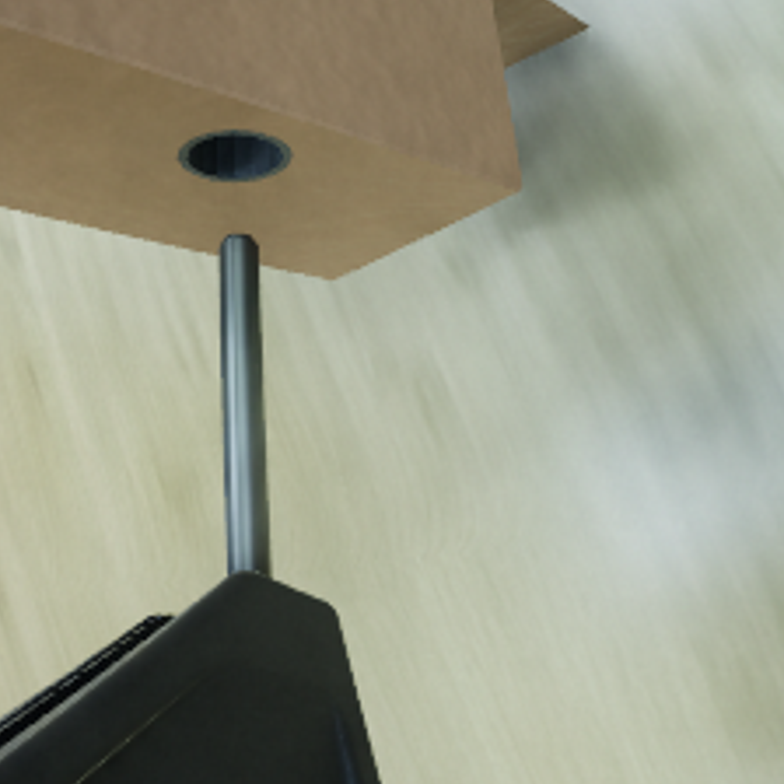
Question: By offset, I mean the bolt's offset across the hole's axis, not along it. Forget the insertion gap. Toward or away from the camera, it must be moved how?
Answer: Toward the camera
